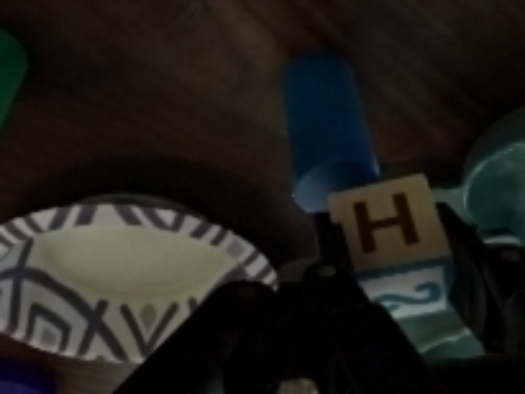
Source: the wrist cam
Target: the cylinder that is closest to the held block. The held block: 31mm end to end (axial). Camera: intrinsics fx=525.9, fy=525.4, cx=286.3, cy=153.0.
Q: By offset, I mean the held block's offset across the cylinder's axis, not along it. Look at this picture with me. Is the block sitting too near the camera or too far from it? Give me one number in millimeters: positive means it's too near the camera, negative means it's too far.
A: -5 mm
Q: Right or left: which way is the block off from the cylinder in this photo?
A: It's off to the right.
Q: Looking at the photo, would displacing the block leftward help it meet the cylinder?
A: Yes
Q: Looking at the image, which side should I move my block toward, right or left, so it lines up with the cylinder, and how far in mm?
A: Left, 12 mm
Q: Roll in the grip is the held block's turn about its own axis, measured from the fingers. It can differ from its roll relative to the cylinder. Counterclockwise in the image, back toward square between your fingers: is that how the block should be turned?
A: No
